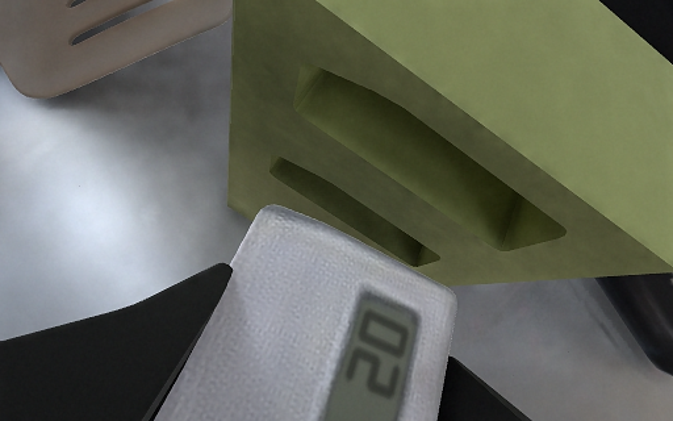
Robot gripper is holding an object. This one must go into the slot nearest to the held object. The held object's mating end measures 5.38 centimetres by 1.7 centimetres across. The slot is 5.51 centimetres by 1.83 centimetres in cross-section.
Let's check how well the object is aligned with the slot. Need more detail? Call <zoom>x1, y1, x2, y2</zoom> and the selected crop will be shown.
<zoom>190, 21, 590, 421</zoom>
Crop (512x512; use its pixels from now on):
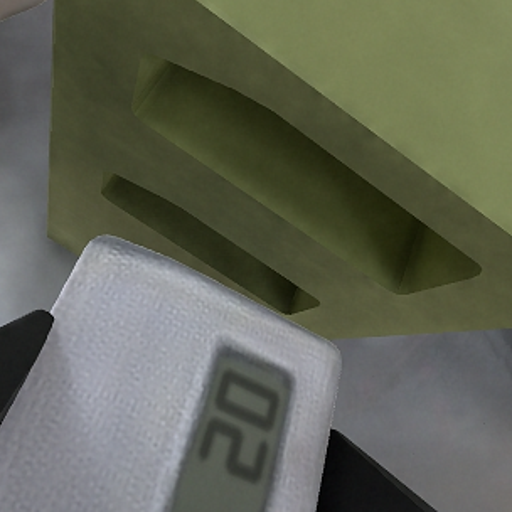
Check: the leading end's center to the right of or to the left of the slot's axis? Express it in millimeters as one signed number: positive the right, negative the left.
6.5
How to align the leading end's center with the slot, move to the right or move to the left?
left
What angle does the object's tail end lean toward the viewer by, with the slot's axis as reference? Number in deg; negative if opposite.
4
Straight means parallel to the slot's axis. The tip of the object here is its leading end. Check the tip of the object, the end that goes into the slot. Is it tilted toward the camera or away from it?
Away from it
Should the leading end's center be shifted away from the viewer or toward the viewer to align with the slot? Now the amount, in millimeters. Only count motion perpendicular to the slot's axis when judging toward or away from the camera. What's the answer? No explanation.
away, 7.0 mm
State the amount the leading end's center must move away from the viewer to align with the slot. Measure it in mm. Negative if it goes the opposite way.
7.0
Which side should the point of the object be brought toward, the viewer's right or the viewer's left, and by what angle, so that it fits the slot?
The viewer's right, 7°
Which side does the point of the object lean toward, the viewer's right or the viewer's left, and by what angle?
The viewer's left, 7°
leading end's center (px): [218, 297]
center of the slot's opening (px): [208, 247]
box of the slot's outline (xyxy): [101, 171, 316, 314]
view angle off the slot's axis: 67°
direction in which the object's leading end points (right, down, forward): [0.34, -0.83, 0.45]
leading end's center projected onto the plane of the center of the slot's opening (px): [242, 250]
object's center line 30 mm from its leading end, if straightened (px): [140, 449]
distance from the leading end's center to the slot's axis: 9.6 mm
